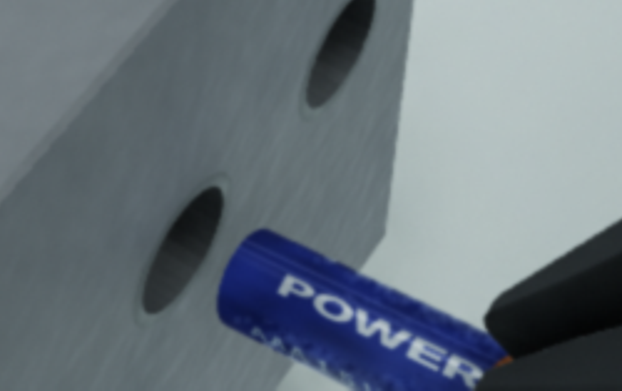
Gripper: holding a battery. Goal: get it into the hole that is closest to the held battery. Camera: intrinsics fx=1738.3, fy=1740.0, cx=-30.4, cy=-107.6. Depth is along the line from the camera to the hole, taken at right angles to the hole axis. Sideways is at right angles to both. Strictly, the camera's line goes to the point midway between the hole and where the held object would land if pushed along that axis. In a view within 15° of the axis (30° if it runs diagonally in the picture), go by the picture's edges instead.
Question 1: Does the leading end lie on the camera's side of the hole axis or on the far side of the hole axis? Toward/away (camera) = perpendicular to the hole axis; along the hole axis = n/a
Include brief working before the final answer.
Leading end at (240, 274), hole at (183, 250)
Gap along the axis ≈ 7.3 mm
Pushed straight in, it lands at (179, 237)
Its miss has a component of 10.4 px towards the camera
Scale that way ≈ 3.05 px/mm
Offset = 10.4 / 3.05 = 3.4 mm
Final answer: Camera's side
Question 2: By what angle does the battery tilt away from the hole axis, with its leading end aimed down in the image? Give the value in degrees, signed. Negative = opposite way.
+4
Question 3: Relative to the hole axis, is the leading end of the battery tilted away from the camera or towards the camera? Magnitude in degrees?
Away, 11 deg
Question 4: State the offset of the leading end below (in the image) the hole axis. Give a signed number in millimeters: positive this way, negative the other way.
-0.9
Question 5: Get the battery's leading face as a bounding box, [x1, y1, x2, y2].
[210, 225, 270, 323]
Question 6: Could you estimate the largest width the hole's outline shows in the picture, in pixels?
145 px
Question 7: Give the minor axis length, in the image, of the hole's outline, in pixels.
44 px
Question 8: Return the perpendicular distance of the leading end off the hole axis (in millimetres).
3.5 mm
